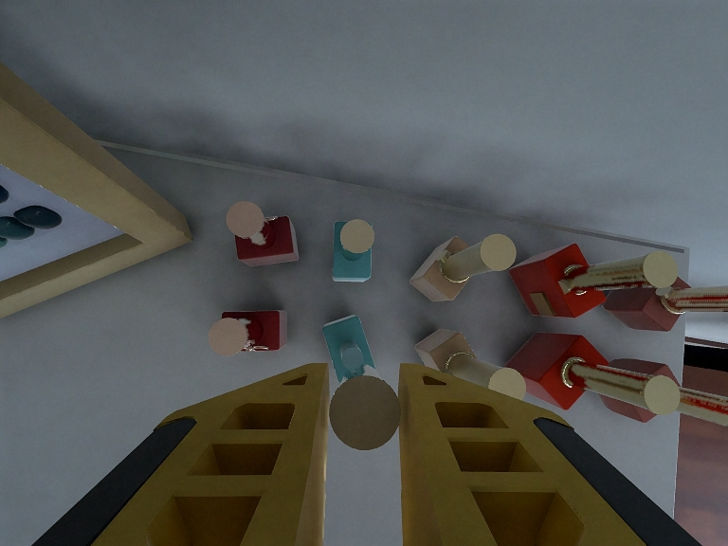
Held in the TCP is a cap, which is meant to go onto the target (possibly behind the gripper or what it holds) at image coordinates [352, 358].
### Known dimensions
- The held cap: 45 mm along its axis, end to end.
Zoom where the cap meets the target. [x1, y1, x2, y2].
[310, 330, 410, 430]
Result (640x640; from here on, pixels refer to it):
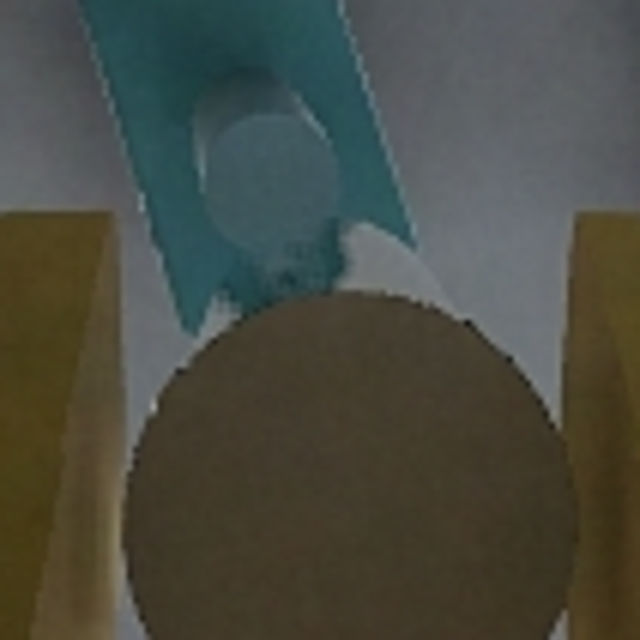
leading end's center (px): (328, 342)
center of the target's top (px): (272, 183)
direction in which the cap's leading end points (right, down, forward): [-0.02, 0.16, 0.99]
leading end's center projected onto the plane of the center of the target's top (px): (287, 233)
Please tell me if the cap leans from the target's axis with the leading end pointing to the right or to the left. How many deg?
right, 3 degrees
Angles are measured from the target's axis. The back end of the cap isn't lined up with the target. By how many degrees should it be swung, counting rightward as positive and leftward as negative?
+3°
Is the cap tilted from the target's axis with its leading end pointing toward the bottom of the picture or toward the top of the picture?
down
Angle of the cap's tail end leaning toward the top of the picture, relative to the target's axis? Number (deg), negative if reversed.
4
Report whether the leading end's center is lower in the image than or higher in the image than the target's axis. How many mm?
lower, 3.3 mm
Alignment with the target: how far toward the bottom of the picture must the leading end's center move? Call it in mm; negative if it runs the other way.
-3.3
